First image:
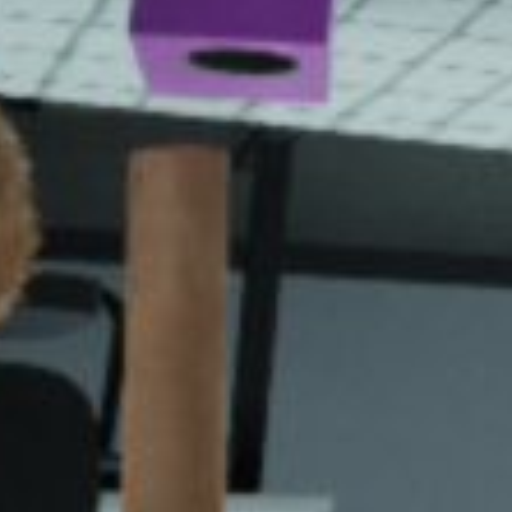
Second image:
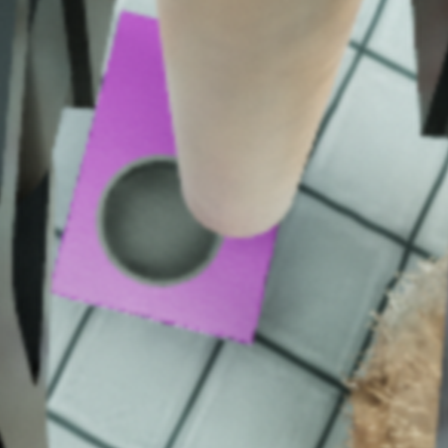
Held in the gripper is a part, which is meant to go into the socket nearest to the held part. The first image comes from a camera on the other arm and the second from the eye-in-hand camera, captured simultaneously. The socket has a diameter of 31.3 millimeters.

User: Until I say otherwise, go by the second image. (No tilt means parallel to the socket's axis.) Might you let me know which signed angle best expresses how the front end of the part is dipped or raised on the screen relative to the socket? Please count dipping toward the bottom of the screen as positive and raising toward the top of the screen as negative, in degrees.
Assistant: +5°
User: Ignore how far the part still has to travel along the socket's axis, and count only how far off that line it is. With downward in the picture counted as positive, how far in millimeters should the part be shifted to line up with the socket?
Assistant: +7 mm
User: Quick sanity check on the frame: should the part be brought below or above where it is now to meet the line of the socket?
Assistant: Below
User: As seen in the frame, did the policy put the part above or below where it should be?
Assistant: Above
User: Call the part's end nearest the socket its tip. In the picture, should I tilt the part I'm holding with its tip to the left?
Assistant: Yes
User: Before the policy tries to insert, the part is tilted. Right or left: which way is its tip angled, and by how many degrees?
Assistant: Right, 4 degrees
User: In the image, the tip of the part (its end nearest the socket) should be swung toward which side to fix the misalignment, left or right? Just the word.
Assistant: left
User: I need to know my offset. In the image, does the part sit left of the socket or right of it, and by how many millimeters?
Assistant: Right of it, 18 mm
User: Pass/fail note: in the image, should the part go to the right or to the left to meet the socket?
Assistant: To the left
